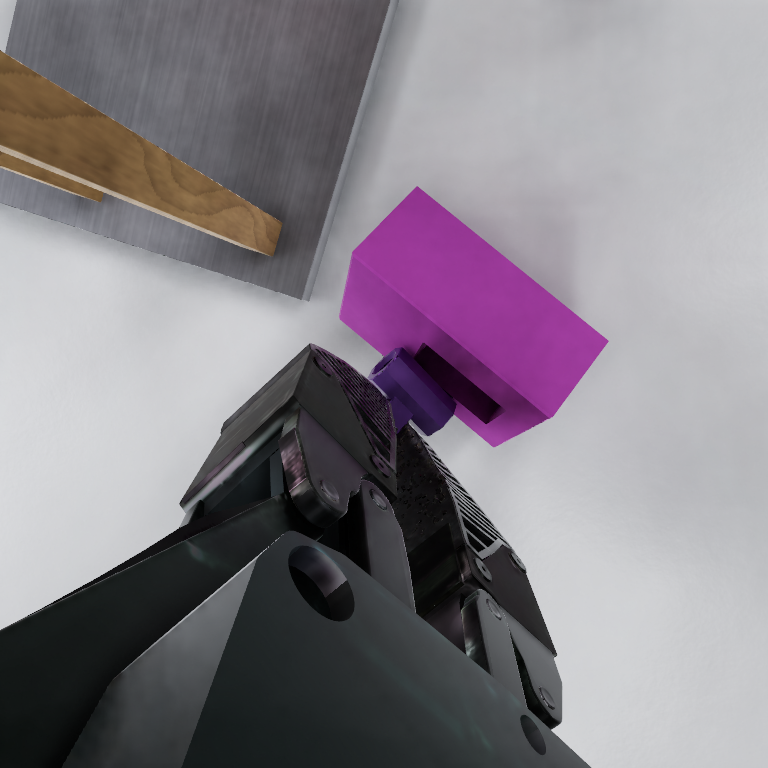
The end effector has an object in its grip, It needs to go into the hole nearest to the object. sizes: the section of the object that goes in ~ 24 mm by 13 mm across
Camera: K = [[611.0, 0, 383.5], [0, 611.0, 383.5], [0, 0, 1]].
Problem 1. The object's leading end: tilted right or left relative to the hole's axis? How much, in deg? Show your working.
Leading end at (426,376)
10 mm back along its center line: (404,400)
If it were straight, that would be at (405,400)
The difference has a component of 1.2 px left
At about 3.47 px/mm, that's 1.2 / 3.47 = 0.3 mm
Its tail end leans asin(0.3 / 10) = 2° that way, so its leading end points right
Answer: Right, 2 degrees
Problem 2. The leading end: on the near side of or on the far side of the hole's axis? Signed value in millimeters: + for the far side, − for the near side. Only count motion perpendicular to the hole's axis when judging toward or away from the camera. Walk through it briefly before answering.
Leading end at (426,376), hole at (456,385)
Gap along the axis ≈ 0.8 mm
Pushed straight in, it lands at (428,374)
Its miss has a component of 9.3 px to the far side
Scale that way ≈ 1.27 px/mm
Offset = 9.3 / 1.27 = 7.3 mm
Answer: 7.3
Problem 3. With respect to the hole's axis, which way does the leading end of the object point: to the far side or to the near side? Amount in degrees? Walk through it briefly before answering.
Leading end at (426,376)
10 mm back along its center line: (404,400)
If it were straight, that would be at (405,400)
The difference has a component of 1.0 px to the far side
At about 1.05 px/mm, that's 1.0 / 1.05 = 1.0 mm
Its tail end leans asin(1.0 / 10) = 6° that way, so its leading end points to the near side
Answer: Near side, 6 degrees
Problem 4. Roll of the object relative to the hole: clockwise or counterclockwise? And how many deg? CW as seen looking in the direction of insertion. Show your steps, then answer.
Across its leading end, its midline runs from (398,347) to (453,404)
Matched to the hole, that would run from (396,348) to (457,403)
So it's rolled about 18° clockwise
Answer: Clockwise, 18 degrees
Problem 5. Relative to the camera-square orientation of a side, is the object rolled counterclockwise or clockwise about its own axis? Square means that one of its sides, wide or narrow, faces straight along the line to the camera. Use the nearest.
Clockwise
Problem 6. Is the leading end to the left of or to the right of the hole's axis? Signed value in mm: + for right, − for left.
-8.1
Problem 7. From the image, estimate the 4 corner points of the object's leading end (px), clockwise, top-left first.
(394,347), (403,346), (459,404), (447,403)
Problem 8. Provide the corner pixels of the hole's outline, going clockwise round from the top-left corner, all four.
(423,341), (506,410), (486,424), (410,361)
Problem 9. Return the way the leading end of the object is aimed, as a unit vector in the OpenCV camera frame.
[0.66, -0.72, 0.20]
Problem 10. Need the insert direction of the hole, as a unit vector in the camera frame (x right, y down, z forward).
[0.63, -0.72, 0.30]
